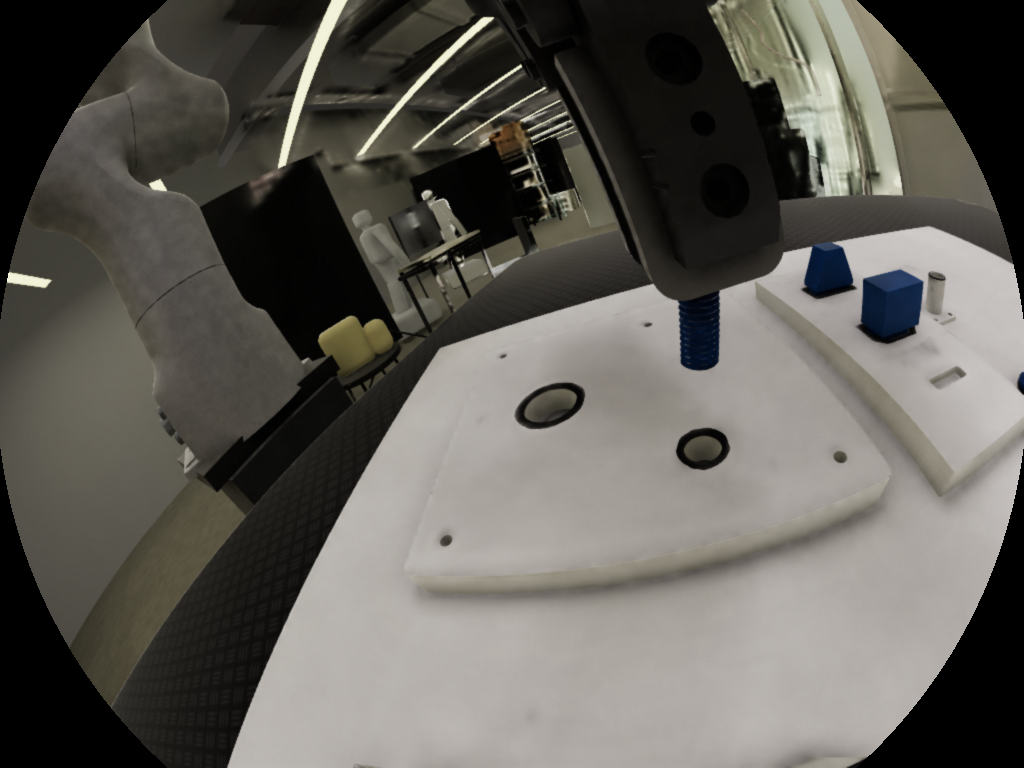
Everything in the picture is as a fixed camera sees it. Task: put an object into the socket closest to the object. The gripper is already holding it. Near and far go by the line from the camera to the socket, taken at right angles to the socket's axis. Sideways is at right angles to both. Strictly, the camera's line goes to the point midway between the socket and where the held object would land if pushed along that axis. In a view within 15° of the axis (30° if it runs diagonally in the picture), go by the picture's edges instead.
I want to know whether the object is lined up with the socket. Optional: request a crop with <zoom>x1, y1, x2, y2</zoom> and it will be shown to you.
<zoom>600, 280, 850, 530</zoom>
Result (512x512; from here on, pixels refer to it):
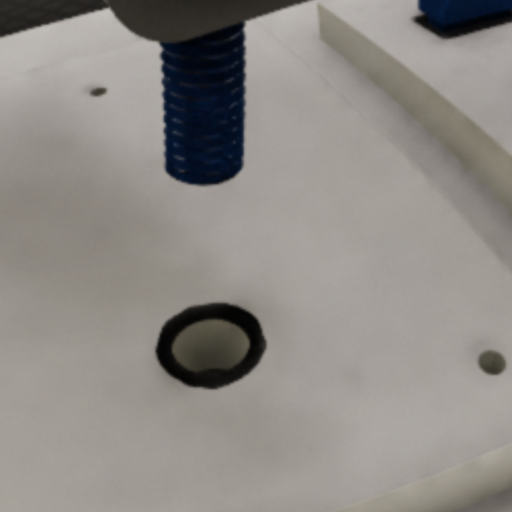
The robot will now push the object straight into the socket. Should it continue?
Not yet. Swing the object's upper end 6.7° left, pivoting on its bottom. Move the object 0.7 mm left and 3.5 mm closer to the camera. Then slide it straight in.
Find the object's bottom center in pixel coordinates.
[203, 164]
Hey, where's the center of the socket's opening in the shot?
[210, 343]
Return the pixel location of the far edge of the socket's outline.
[209, 314]
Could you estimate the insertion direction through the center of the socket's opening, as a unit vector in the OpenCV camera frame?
[0.37, 0.81, 0.47]
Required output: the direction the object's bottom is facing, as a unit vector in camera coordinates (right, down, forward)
[0.26, 0.82, 0.51]
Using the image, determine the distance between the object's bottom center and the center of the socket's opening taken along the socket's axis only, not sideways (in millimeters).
20.7 mm
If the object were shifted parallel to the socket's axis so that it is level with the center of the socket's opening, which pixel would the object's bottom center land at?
[215, 320]
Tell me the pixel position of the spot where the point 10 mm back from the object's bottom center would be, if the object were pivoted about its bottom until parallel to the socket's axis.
[191, 70]
